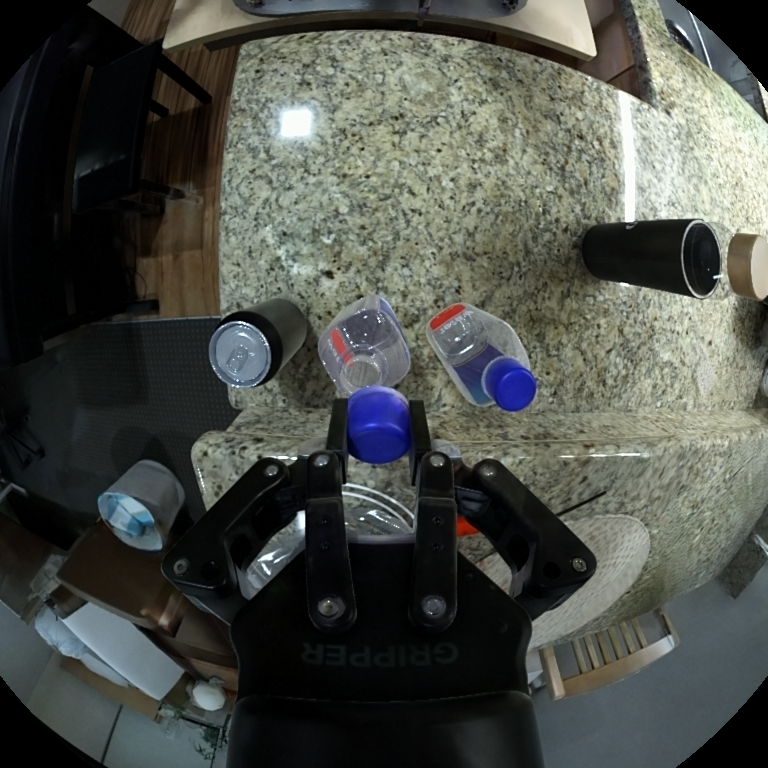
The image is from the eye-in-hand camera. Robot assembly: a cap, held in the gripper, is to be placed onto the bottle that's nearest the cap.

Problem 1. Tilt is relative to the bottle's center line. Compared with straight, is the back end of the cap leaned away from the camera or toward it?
Away from the camera
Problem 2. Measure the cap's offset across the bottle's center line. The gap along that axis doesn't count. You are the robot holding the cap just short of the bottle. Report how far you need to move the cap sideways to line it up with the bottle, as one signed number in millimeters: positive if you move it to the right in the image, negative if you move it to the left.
-9.8 mm
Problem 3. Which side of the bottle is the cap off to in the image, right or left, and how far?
Right, 9.8 mm
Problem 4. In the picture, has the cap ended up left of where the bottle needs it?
No
